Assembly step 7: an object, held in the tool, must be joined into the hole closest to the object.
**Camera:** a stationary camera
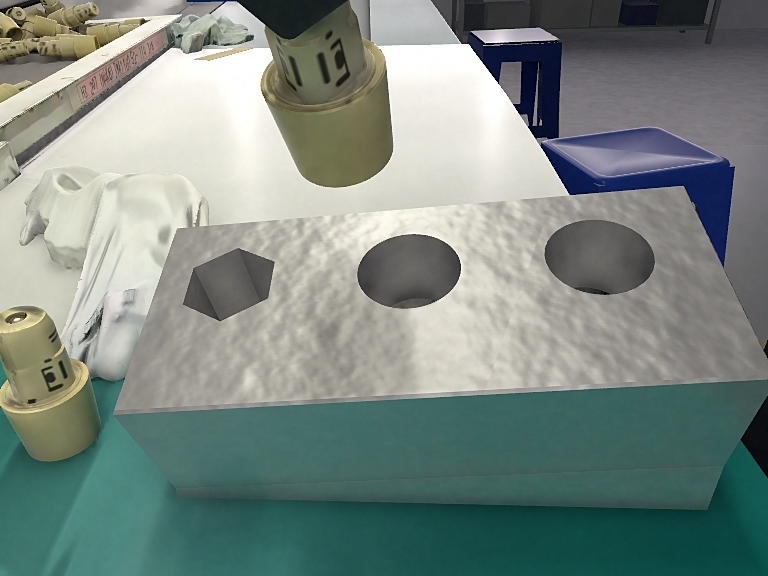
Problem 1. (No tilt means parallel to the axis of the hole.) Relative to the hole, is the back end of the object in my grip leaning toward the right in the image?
No
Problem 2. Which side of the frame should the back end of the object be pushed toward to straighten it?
Right
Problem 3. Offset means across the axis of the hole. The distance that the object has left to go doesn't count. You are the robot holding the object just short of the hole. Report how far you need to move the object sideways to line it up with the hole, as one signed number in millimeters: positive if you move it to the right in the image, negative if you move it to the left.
+9.5 mm
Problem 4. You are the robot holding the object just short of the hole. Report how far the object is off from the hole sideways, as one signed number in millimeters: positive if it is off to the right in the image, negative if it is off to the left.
-9.5 mm
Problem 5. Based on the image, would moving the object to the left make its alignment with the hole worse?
Yes
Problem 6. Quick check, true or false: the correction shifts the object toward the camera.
True
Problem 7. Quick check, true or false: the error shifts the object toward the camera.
False
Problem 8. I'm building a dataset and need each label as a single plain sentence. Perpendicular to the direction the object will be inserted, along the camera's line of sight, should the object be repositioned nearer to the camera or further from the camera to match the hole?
It should be repositioned nearer to the camera.
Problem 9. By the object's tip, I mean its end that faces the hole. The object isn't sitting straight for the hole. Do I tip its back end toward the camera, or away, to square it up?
Away
